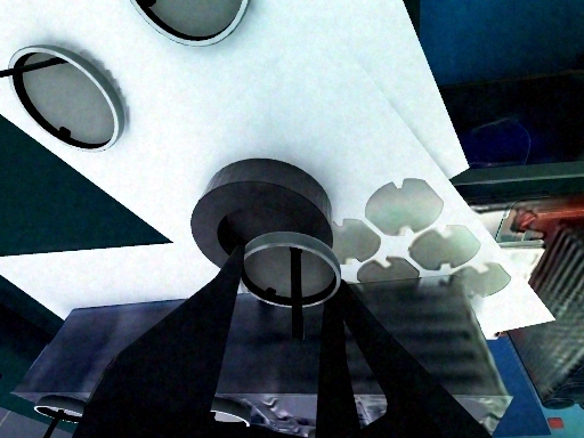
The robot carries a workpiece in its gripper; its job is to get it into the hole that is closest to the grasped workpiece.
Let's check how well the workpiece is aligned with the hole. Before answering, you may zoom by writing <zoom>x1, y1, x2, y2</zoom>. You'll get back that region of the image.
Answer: <zoom>140, 140, 420, 420</zoom>
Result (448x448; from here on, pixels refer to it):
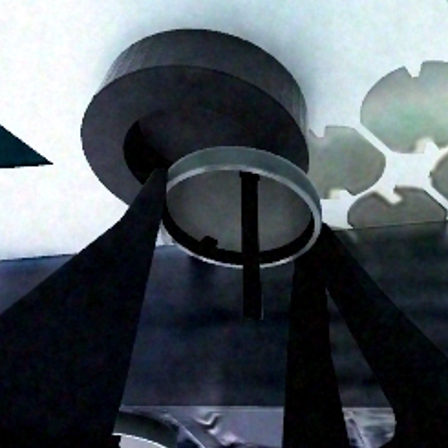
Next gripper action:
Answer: Shift the workpiece 17 mm to the left and 12 mm away from the viewer. Then push it straight in.
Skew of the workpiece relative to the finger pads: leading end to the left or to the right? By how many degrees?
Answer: Right, 2 degrees
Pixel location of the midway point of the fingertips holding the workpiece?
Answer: [236, 210]
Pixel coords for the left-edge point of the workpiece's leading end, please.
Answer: [163, 184]
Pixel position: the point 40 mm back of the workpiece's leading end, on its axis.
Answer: [222, 332]
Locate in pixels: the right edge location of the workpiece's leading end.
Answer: [314, 212]
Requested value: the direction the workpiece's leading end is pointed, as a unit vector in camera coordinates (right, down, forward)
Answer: [0.10, -0.66, 0.74]
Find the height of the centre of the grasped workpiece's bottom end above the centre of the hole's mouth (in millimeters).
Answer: 22 mm
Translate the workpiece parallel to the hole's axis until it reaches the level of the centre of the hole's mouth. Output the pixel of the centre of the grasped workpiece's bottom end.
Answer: [246, 147]
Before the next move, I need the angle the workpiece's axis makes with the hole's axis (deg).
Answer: 0 degrees
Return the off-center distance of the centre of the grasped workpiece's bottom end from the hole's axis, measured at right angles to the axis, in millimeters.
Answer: 20 mm
